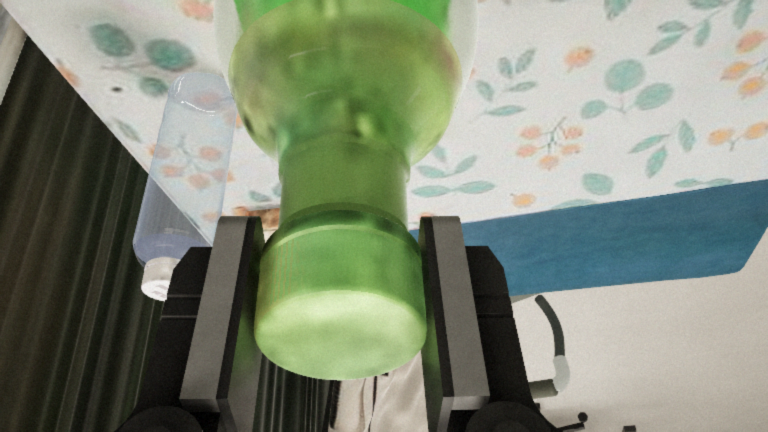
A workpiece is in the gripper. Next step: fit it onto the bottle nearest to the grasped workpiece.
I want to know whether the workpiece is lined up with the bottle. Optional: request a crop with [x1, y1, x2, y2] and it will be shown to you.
[210, 170, 430, 390]
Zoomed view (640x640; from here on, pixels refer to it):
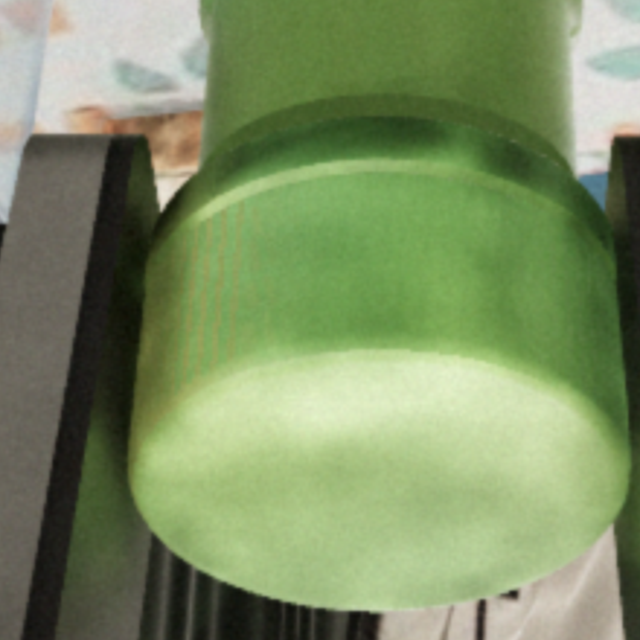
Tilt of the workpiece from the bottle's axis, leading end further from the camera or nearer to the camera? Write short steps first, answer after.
Leading end at (384, 272)
10 mm back along its center line: (383, 401)
If it were straight, that would be at (381, 413)
The difference has a component of 10.6 px nearer to the camera
At about 6.92 px/mm, that's 10.6 / 6.92 = 1.5 mm
Its back end leans asin(1.5 / 10) = 9° that way, so its leading end points further from the camera
=> further
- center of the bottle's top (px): (388, 202)
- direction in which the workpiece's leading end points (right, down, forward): [-0.03, -0.74, 0.67]
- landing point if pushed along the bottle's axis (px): (386, 205)
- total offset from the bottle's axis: 0.3 mm
